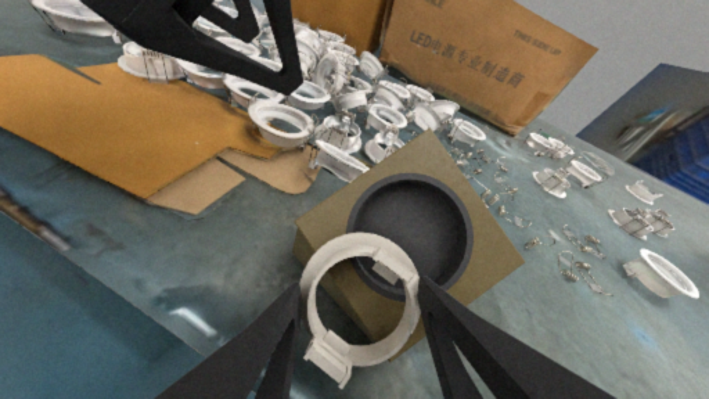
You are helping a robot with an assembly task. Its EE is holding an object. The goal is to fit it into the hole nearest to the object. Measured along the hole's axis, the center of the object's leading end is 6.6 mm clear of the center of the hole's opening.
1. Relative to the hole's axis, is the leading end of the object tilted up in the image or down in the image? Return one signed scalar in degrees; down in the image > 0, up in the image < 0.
5

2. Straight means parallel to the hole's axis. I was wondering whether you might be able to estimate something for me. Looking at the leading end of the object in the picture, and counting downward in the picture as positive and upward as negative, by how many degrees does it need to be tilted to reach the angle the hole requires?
-5°

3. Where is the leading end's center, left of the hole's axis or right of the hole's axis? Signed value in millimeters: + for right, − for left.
-27.5

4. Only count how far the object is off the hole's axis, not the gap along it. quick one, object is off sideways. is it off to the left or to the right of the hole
to the left

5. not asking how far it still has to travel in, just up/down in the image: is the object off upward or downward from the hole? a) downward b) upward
a

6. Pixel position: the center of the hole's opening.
[410, 236]

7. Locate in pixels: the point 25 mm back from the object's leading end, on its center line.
[362, 313]

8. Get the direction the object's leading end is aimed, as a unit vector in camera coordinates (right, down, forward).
[0.00, 0.13, 0.99]

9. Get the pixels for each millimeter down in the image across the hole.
1.9

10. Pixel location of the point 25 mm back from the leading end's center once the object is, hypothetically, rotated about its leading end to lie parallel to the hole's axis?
[363, 319]

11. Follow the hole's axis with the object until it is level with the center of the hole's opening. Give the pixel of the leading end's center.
[359, 289]
